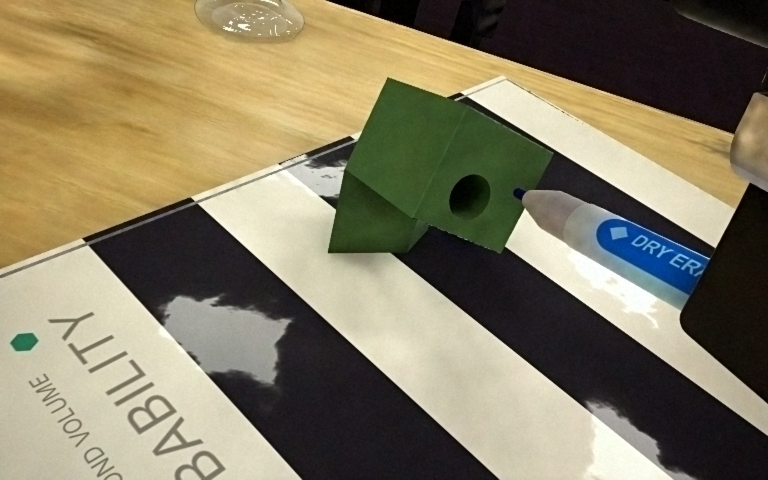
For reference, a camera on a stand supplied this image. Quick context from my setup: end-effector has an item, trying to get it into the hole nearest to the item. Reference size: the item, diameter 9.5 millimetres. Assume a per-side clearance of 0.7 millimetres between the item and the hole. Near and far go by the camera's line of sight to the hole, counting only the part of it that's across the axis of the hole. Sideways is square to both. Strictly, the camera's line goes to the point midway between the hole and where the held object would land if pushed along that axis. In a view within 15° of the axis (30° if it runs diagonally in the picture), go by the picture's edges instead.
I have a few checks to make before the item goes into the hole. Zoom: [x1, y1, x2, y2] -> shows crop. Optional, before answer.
[420, 70, 700, 350]
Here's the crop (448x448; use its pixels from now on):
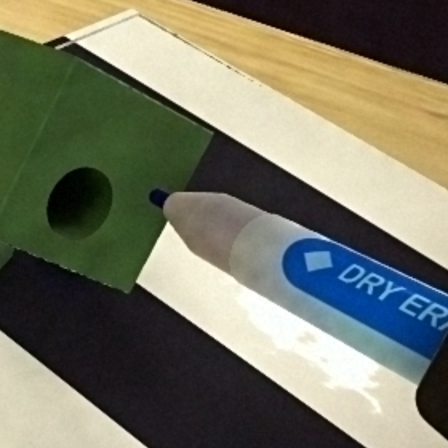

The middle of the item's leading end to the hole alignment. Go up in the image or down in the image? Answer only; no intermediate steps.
Down

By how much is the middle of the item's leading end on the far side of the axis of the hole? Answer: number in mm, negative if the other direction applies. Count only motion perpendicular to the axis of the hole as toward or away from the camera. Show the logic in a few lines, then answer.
Leading end at (153, 194), hole at (80, 204)
Gap along the axis ≈ 5.3 mm
Pushed straight in, it lands at (131, 183)
Its miss has a component of 34.8 px away from the camera
Scale that way ≈ 5.49 px/mm
Offset = 34.8 / 5.49 = 6.3 mm
=> 6.3

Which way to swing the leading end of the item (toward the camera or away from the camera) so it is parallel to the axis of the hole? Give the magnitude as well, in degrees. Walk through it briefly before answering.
Leading end at (153, 194)
30 mm back along its center line: (307, 274)
If it were straight, that would be at (305, 271)
The difference has a component of 2.9 px away from the camera
At about 5.85 px/mm, that's 2.9 / 5.85 = 0.5 mm
Its rear end leans asin(0.5 / 30) = 1° that way, so its leading end points toward the camera
=> Away, 1°

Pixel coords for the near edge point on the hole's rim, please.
(52, 189)

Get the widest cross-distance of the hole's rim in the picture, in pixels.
77 px

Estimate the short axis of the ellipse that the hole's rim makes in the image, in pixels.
61 px

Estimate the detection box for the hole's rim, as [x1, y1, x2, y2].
[46, 167, 112, 240]

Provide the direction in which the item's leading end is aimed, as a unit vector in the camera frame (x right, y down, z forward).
[-0.42, -0.37, 0.83]

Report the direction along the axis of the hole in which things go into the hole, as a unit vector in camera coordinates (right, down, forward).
[-0.41, -0.36, 0.84]
